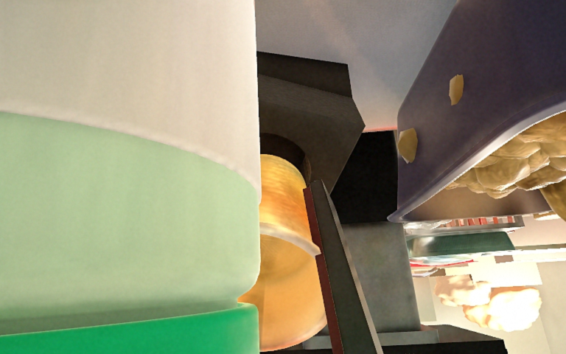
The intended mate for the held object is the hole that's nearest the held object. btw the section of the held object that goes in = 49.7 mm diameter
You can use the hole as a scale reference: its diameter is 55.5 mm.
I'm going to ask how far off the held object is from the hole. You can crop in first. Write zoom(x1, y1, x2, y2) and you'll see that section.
zoom(120, 24, 450, 354)
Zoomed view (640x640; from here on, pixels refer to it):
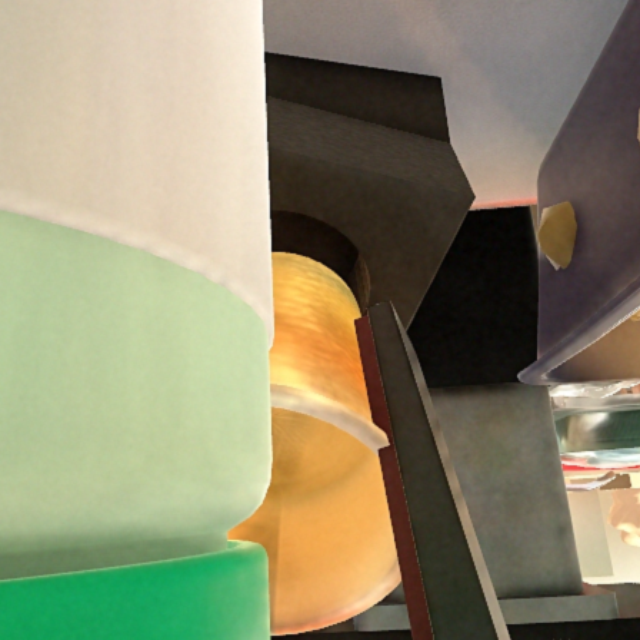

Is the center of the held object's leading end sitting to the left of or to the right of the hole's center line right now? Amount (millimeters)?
right, 1.8 mm

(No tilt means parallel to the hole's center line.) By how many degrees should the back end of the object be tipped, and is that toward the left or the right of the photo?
4°, toward the right.

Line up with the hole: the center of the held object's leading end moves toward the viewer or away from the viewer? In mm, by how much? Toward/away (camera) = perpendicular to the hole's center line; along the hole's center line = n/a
toward, 4.8 mm

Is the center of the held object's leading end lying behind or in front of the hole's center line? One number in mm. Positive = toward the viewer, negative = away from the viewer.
-4.8

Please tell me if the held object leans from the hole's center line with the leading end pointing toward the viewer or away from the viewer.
away

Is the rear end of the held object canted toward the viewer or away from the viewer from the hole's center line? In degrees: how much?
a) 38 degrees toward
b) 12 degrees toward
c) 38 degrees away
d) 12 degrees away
b
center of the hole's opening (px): (272, 294)
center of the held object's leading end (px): (278, 324)
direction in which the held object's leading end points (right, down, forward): [0.01, -0.47, 0.88]
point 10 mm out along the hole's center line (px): (272, 318)
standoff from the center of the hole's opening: 7.3 mm
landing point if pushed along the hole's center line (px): (278, 307)
